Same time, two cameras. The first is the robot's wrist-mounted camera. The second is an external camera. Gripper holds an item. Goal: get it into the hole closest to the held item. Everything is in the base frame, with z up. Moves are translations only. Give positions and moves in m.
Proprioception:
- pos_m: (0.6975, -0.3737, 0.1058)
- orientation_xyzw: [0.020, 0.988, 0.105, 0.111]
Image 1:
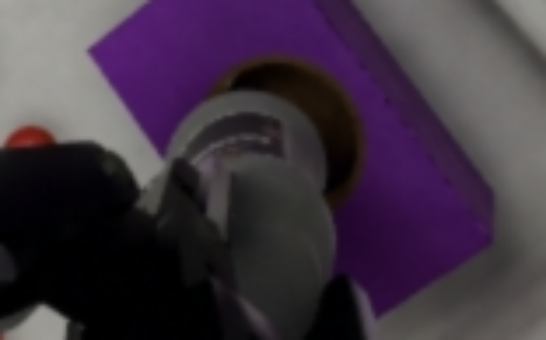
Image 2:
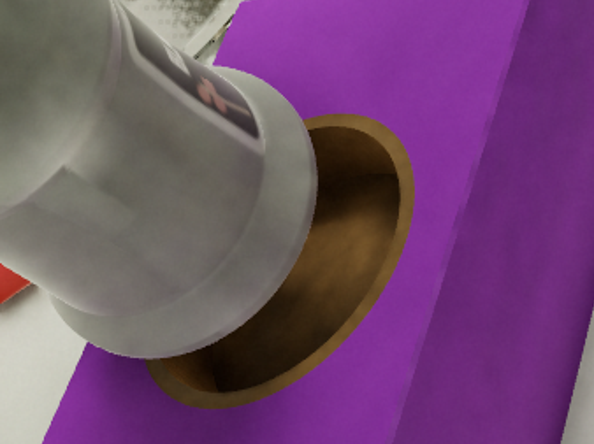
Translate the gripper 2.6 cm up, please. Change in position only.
(0.0000, 0.0000, 0.0260)
